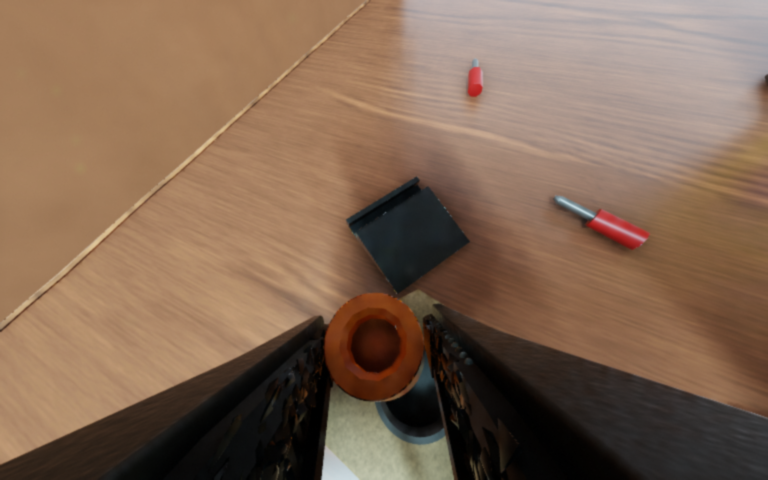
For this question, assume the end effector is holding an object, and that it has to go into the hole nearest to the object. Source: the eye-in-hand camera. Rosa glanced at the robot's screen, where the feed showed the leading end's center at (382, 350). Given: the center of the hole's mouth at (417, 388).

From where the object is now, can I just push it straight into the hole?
Not yet. Move the object 12 mm right and 13 mm down in the image. Then guide it straight in.
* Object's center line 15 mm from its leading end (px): (377, 346)
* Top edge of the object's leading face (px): (382, 307)
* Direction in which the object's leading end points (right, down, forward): [0.07, 0.48, 0.88]
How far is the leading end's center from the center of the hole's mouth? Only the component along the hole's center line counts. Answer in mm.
Can't tell exactly when looking along the axis: probably 17 to 30 mm. A look from the side would help.
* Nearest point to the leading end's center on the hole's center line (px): (419, 393)
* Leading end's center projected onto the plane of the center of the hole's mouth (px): (386, 353)
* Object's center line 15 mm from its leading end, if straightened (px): (377, 347)
